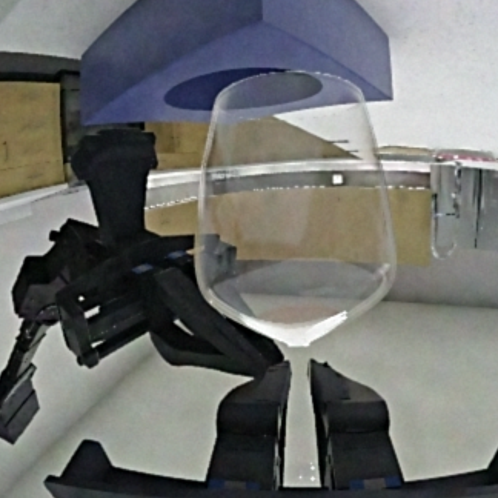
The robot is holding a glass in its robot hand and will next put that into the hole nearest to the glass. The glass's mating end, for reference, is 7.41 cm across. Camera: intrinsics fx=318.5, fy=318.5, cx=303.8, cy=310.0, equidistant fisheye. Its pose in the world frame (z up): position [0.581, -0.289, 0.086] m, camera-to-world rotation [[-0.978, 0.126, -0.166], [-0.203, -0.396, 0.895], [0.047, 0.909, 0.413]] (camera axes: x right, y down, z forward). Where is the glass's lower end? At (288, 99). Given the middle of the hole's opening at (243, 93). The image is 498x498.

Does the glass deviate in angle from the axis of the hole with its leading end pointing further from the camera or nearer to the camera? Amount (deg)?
6 degrees further
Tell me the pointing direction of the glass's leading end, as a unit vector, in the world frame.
[-0.02, 0.11, -0.99]
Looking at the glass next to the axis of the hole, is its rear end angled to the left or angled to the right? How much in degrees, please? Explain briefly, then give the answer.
Leading end at (288, 99)
50 mm back along its center line: (294, 210)
If it were straight, that would be at (294, 209)
The difference has a component of 1.5 px to the left
At about 2.3 px/mm, that's 1.5 / 2.3 = 0.7 mm
Its rear end leans asin(0.7 / 50) = 1° that way, so its leading end points to the right
Answer: 1 degree left
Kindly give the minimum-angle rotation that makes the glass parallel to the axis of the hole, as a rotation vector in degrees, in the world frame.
[-6, -1, 0]
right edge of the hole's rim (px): (322, 89)
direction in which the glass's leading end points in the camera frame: [-0.05, -0.95, -0.31]
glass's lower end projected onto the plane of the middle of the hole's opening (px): (287, 80)
